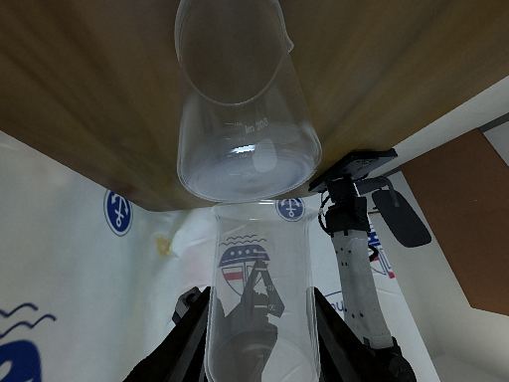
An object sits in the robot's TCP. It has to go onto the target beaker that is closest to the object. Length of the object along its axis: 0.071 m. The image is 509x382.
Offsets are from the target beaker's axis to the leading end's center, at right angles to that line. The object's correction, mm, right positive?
-4.4 mm
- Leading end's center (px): (265, 211)
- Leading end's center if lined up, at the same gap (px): (258, 213)
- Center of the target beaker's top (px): (253, 185)
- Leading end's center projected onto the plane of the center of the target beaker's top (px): (260, 183)
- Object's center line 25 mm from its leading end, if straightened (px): (273, 257)
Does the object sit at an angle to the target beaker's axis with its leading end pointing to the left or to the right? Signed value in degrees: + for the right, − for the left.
10
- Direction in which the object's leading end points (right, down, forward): [0.02, -0.95, 0.31]
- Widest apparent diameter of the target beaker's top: 129 px
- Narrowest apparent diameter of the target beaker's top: 50 px
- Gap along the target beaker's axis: 17.9 mm
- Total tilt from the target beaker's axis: 10°
